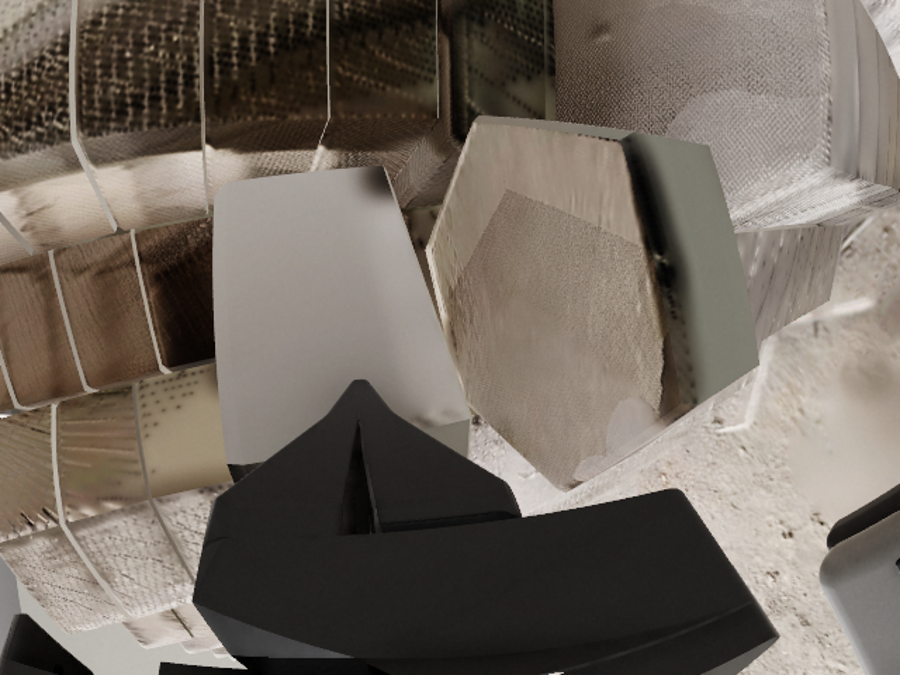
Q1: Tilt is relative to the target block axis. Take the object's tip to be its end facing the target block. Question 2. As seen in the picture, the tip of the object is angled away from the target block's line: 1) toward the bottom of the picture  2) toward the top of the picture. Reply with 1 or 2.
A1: 1
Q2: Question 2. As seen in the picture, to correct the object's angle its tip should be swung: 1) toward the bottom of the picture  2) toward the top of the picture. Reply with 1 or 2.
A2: 2
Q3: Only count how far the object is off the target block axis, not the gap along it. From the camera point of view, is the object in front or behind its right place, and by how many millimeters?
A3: Behind, 27.2 mm
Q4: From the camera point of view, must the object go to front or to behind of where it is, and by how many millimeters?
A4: To front, 27.2 mm
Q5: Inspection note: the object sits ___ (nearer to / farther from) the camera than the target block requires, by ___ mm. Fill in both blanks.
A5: Farther from, 27.2 mm
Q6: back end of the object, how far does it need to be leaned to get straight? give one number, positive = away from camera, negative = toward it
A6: -9°
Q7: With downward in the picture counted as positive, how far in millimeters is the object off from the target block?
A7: +26.8 mm
